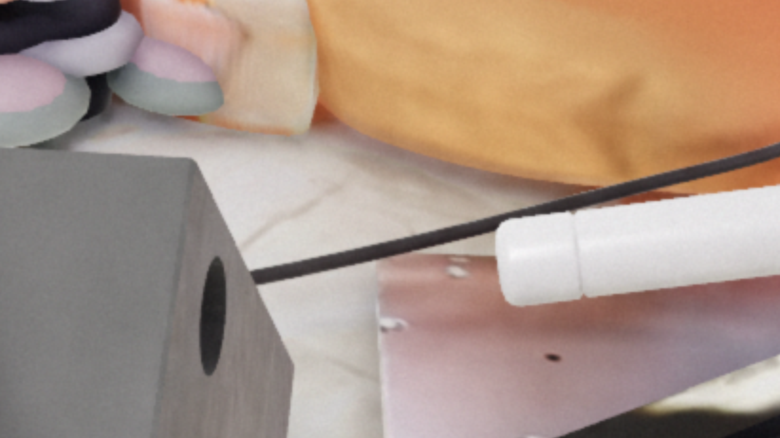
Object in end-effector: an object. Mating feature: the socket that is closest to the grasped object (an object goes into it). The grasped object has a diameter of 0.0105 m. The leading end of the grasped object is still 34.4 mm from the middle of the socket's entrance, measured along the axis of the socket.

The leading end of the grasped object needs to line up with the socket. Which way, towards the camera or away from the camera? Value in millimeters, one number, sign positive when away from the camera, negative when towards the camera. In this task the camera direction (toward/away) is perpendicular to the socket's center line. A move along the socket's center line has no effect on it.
1.3

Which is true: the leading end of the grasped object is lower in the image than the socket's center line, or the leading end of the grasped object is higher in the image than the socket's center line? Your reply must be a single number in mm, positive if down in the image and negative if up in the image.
-8.3

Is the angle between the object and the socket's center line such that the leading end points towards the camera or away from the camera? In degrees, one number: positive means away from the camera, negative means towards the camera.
6

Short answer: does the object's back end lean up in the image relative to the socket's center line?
Yes

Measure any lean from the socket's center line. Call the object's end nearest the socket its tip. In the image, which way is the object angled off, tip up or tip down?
Tip down
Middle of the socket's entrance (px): (213, 316)
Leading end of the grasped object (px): (499, 264)
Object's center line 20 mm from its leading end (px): (667, 243)
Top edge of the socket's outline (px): (217, 255)
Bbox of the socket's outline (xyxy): [199, 256, 226, 376]
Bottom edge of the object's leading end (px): (504, 307)
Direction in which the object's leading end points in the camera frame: [-0.98, 0.12, 0.13]
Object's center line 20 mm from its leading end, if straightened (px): (666, 274)
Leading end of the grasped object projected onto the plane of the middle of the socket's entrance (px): (215, 247)
